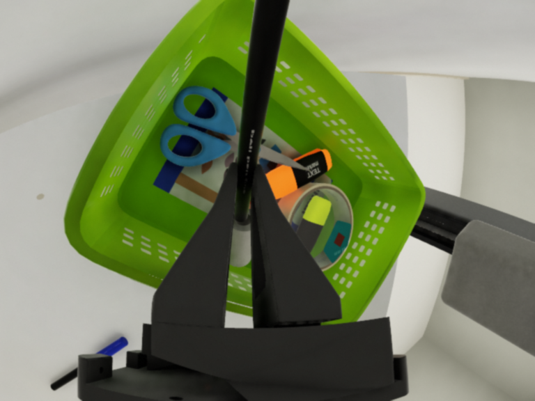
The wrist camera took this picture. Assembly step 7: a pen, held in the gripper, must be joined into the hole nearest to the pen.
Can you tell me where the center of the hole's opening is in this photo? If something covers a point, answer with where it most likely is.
(243, 218)

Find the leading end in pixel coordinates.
(240, 216)

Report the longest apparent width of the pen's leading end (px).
15 px

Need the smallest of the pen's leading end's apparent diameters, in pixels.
13 px

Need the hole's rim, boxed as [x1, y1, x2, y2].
[234, 212, 251, 225]

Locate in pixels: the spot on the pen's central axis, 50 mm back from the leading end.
(246, 168)

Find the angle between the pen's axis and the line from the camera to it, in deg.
27 degrees

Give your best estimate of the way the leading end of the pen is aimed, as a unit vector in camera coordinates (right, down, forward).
[-0.15, 0.51, 0.85]

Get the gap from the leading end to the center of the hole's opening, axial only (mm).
1.3 mm

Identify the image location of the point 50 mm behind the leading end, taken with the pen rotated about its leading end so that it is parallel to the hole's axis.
(249, 150)

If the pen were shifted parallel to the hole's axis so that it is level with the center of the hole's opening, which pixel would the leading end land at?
(240, 217)

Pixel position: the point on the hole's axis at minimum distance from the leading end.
(243, 217)

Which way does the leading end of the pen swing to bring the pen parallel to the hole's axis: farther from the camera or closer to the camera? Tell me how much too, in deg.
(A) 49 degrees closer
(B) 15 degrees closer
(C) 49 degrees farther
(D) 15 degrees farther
B

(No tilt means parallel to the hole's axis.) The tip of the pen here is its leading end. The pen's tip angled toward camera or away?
away

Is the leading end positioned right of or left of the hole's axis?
left

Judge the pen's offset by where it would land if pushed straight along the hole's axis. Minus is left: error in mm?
-2.0 mm

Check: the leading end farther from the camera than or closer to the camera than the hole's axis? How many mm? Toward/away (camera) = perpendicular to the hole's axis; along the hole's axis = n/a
farther, 0.8 mm
